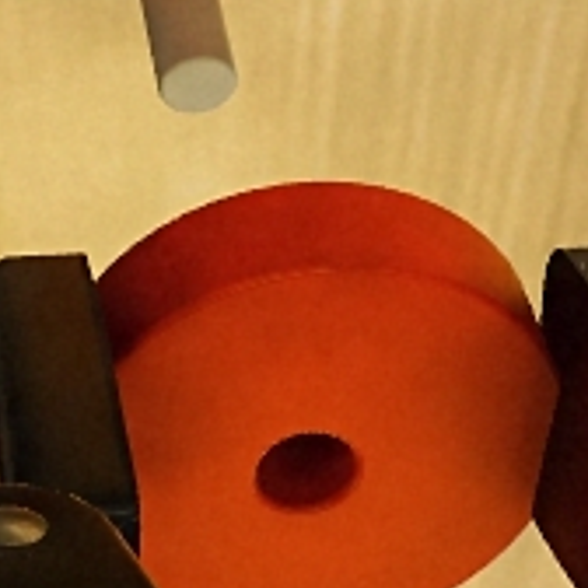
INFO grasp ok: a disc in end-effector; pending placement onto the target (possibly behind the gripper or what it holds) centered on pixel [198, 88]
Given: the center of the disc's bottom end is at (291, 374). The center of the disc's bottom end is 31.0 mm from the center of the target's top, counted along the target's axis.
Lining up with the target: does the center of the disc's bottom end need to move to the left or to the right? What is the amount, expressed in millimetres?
Left, 2 mm
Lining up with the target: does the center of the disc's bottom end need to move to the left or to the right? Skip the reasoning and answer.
Left
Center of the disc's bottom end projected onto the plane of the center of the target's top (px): (225, 83)
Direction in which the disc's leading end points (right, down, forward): [-0.07, -0.61, 0.79]
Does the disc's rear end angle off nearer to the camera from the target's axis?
Yes
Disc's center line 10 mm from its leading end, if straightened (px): (315, 483)
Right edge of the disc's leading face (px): (532, 319)
